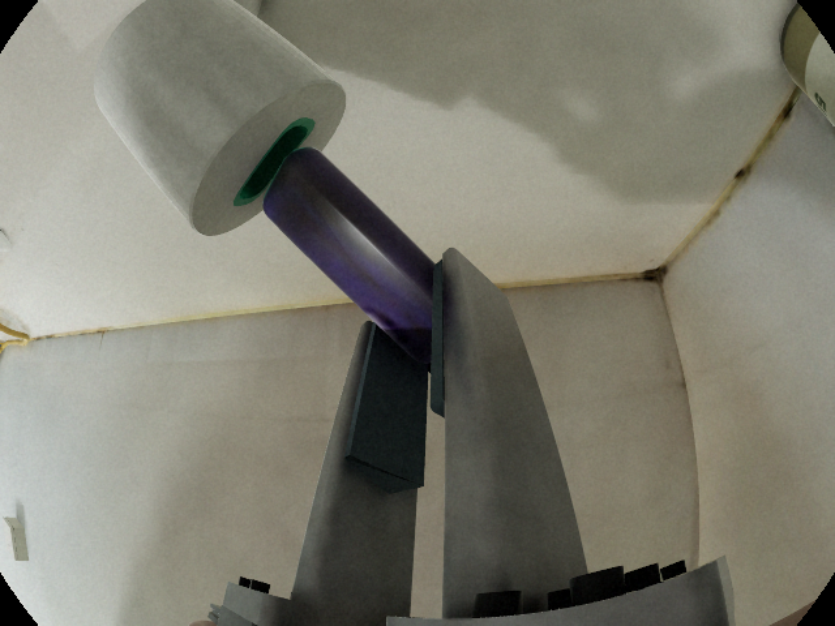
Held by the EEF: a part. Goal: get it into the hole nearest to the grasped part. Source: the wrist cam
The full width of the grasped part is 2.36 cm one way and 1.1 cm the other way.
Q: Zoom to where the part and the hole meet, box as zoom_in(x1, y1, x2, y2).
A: zoom_in(160, 10, 490, 340)
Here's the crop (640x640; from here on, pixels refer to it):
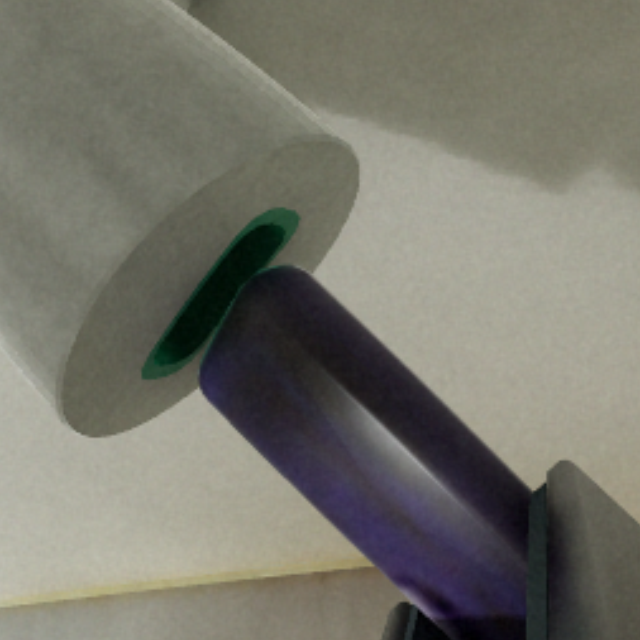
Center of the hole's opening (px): (218, 296)
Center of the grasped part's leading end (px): (233, 316)
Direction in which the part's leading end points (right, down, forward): [-0.70, -0.69, -0.20]
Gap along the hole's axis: 2 mm
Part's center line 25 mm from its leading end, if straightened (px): (357, 441)
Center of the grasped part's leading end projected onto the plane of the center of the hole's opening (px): (222, 305)
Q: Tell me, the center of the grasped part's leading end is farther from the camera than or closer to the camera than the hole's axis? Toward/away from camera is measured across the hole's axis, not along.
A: Farther
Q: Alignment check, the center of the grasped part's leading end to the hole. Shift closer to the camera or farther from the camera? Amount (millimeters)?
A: 4 mm closer
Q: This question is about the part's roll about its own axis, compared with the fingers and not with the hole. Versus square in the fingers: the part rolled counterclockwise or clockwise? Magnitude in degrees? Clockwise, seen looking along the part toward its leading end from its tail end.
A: 10 degrees counterclockwise
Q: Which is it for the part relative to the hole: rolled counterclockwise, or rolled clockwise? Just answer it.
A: Counterclockwise
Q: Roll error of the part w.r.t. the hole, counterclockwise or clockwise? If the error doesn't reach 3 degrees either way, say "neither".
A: Counterclockwise
